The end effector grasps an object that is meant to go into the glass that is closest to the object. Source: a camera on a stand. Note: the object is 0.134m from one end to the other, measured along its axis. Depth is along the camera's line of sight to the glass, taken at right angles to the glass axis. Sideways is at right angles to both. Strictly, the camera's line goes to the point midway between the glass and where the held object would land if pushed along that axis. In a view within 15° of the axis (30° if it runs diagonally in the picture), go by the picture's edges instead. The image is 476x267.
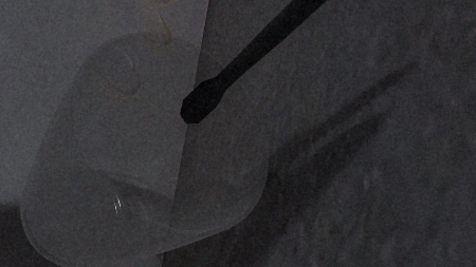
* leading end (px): (183, 118)
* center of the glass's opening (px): (181, 124)
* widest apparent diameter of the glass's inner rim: 216 px
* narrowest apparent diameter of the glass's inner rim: 164 px
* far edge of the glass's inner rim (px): (233, 78)
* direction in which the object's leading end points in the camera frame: [-0.56, 0.49, 0.67]
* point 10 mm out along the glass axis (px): (198, 109)
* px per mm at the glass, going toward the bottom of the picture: 3.2
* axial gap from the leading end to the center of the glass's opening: 2.2 mm
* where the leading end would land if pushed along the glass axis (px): (179, 121)
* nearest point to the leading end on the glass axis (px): (185, 121)
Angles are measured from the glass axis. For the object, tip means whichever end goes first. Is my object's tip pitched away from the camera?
No.
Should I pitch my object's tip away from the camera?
Yes.
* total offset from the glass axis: 1.1 mm
